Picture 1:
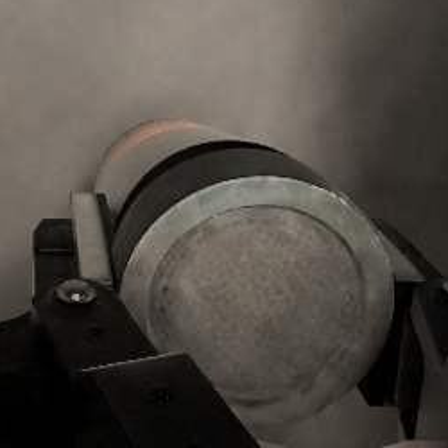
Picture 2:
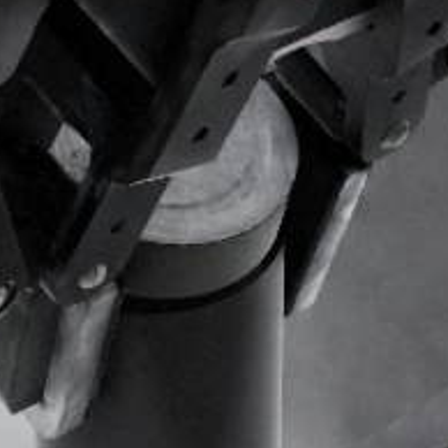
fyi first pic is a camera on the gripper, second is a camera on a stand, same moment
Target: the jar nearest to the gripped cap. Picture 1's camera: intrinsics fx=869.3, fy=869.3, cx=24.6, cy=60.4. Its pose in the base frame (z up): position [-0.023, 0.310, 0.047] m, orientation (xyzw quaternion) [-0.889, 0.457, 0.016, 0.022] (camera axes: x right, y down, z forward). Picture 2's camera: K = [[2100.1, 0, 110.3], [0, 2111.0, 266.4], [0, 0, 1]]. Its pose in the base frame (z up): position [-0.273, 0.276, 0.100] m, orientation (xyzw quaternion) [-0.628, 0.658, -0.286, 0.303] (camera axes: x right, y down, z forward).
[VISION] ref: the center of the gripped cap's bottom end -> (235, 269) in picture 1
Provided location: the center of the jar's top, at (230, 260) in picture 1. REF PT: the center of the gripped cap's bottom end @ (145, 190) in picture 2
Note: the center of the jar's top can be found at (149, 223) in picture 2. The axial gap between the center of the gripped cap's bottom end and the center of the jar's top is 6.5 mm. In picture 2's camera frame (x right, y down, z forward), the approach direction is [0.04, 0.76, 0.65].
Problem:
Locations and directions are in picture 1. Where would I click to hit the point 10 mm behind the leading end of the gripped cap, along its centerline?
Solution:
(251, 299)
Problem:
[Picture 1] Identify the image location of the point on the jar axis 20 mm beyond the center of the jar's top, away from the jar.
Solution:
(256, 289)
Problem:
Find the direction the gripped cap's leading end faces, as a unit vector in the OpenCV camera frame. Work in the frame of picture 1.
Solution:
[-0.01, -0.22, 0.97]
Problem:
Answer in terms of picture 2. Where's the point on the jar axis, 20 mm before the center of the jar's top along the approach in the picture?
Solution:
(145, 115)
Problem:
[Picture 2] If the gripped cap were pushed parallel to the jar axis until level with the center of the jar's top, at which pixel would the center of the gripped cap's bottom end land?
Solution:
(147, 224)
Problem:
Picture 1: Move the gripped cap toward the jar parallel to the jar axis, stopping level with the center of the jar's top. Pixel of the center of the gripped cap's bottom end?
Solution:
(227, 260)
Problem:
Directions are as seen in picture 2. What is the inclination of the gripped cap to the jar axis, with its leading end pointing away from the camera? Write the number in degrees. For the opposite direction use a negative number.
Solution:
+10
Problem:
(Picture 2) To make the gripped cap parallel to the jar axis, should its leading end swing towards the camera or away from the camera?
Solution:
Towards
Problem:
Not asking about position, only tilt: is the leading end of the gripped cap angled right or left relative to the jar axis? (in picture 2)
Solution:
Left
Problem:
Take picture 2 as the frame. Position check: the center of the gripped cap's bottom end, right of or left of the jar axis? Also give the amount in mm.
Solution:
Left, 0.4 mm
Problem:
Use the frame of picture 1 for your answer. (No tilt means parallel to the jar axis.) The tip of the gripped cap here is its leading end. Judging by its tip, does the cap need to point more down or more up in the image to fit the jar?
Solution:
down
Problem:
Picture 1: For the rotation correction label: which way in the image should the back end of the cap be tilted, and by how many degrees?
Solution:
Left, 3°
